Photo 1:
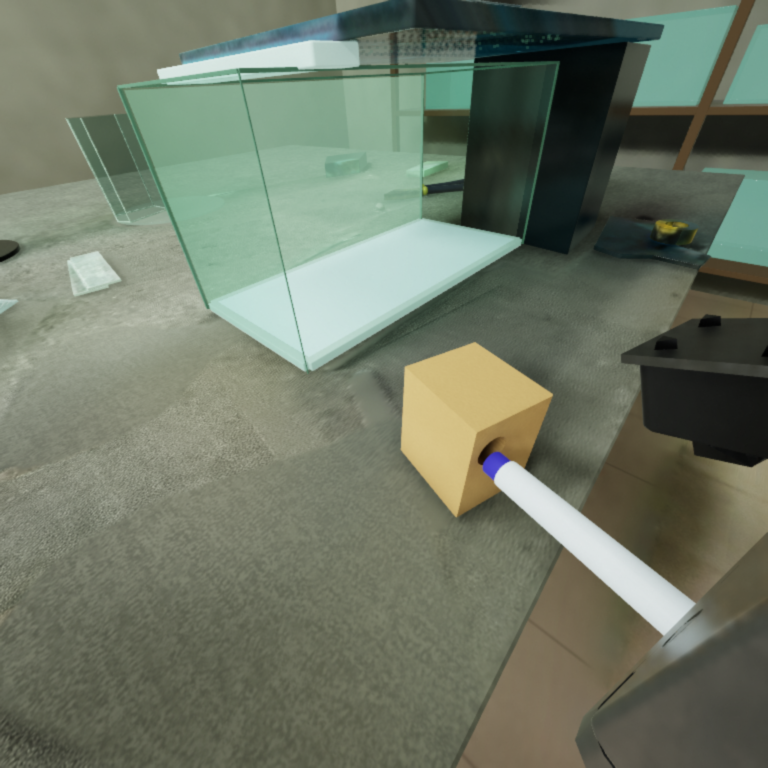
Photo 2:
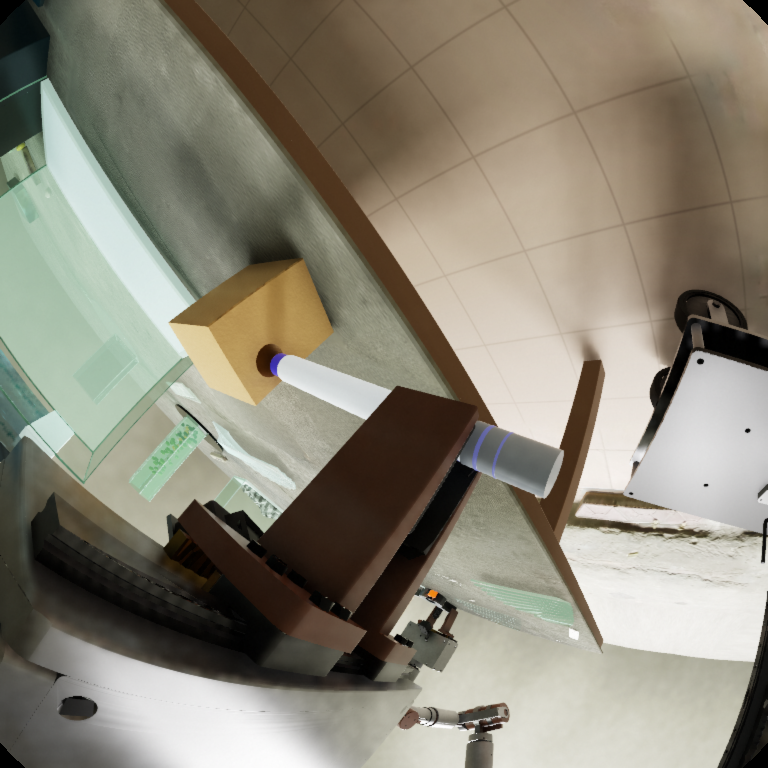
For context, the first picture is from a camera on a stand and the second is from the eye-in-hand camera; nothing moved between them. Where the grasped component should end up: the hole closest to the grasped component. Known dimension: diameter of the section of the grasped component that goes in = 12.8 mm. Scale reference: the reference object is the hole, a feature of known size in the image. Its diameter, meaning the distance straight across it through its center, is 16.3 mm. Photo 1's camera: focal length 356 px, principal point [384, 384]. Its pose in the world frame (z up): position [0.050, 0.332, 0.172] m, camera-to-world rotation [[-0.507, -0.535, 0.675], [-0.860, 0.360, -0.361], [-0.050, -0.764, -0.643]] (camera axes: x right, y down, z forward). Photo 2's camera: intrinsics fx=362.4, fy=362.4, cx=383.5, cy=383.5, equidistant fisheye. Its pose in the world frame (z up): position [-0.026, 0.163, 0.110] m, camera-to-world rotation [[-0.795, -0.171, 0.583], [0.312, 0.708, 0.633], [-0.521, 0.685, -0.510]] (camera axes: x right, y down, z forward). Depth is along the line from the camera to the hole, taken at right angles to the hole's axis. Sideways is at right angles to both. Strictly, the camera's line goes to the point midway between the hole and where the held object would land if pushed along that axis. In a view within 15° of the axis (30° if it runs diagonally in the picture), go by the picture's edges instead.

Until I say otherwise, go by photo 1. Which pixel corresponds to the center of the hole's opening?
[491, 451]

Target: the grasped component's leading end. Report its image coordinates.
[491, 461]

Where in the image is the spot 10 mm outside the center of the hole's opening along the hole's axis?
[508, 466]

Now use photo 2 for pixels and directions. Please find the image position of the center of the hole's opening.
[270, 360]

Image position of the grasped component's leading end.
[279, 364]

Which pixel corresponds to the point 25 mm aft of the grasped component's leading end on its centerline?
[309, 377]

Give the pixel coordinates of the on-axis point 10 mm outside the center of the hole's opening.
[282, 363]

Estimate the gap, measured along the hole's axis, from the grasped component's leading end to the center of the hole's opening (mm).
4

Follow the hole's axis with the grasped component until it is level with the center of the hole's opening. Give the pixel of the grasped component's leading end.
[275, 363]

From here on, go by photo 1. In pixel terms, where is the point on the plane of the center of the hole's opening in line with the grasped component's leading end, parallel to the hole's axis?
[485, 456]

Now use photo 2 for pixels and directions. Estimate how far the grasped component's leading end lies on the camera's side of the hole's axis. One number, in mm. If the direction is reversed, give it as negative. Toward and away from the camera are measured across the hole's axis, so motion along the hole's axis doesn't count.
-3

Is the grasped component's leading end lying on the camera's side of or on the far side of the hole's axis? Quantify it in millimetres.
3 mm to the far side

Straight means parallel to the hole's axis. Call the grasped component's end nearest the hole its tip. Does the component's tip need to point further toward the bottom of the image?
Yes

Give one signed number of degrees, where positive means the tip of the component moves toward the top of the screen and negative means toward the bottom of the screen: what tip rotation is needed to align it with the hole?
-5.5

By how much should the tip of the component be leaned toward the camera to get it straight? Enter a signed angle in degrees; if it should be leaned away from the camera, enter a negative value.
3.8°

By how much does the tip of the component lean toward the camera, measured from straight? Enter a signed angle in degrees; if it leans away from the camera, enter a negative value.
-3.8°
